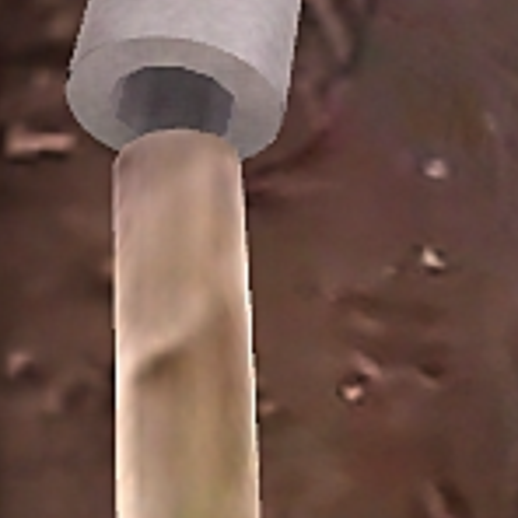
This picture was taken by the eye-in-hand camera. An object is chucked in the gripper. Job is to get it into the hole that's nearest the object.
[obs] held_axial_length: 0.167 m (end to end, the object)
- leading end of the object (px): (177, 164)
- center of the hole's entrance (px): (173, 106)
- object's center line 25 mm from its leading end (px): (182, 307)
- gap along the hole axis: 11 mm
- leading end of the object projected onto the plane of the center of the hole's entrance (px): (188, 109)
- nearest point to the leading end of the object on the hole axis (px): (162, 162)

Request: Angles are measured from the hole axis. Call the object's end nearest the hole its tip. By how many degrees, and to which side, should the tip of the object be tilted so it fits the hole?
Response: 10° to the right

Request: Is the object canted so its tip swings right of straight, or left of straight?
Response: Left

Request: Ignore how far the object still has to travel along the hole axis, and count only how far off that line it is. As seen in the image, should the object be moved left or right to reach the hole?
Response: Left
